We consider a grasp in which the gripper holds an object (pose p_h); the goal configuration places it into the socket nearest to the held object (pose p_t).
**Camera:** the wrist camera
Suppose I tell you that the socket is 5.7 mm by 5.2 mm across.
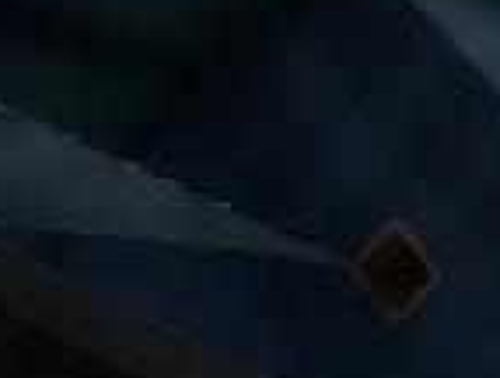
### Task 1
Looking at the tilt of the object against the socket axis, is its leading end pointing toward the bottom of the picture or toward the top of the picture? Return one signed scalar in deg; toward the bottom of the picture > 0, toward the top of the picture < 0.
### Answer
+1
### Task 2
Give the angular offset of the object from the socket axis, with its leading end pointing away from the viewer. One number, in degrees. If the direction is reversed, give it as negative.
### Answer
0
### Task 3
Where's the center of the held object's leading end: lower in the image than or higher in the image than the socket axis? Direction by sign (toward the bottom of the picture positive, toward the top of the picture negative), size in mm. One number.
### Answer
-0.2
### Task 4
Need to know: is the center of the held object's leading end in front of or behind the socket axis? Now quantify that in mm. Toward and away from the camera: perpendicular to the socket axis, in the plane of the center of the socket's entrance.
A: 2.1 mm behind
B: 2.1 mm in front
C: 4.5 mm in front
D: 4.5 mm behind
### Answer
D
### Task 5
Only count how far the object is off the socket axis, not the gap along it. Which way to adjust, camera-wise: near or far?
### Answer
Near.
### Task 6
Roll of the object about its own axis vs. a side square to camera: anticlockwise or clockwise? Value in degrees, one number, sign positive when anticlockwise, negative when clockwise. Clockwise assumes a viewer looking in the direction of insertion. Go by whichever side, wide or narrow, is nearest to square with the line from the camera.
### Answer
-11
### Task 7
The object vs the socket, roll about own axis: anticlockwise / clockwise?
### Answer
anticlockwise
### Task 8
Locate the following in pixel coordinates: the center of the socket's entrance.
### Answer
(394, 270)
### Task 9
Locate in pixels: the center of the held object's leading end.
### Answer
(335, 254)
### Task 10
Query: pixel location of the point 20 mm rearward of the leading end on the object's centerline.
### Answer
(167, 208)
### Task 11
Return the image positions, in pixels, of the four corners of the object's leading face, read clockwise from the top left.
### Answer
(317, 237), (359, 259), (354, 271), (313, 249)
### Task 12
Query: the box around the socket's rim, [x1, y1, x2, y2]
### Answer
[357, 224, 433, 317]
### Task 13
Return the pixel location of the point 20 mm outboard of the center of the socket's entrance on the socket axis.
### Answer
(226, 229)
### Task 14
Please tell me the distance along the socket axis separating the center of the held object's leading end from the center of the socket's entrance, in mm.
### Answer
2.1
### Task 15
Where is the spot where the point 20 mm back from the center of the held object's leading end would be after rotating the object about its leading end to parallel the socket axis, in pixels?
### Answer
(167, 213)
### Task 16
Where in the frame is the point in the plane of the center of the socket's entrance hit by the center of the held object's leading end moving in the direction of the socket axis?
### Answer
(351, 258)
